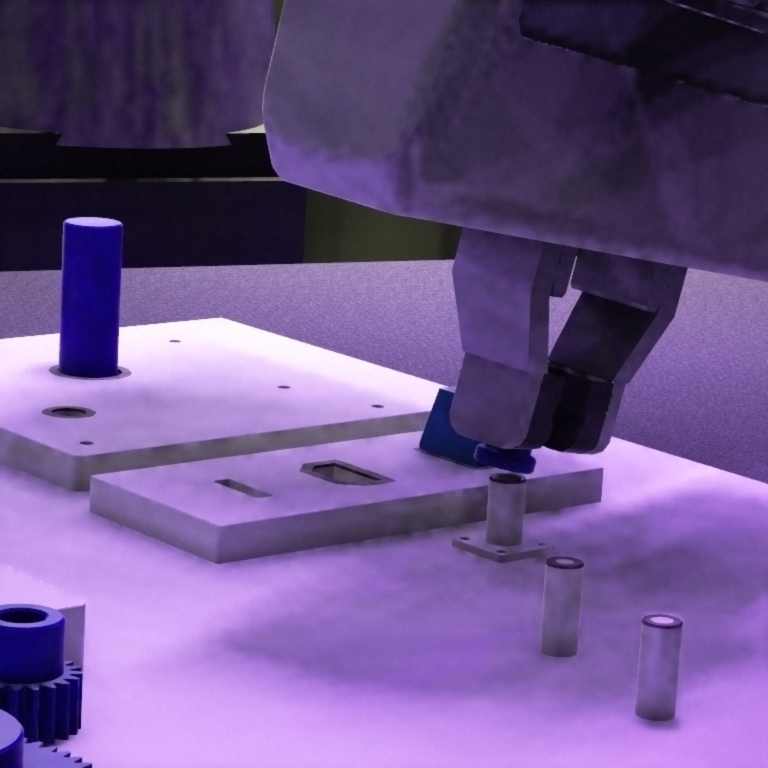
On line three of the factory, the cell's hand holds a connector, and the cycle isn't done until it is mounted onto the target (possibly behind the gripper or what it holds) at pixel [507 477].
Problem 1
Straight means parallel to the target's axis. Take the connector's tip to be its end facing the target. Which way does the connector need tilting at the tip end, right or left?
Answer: Right
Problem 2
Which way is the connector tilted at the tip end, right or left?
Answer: Left
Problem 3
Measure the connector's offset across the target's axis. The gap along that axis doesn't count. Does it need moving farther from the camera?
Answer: Yes.
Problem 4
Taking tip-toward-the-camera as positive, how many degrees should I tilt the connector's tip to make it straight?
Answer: -7 degrees
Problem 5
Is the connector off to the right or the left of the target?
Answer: It's off to the left.
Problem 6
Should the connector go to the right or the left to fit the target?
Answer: It should go to the right.
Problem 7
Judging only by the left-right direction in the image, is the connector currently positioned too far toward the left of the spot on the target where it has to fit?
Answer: Yes
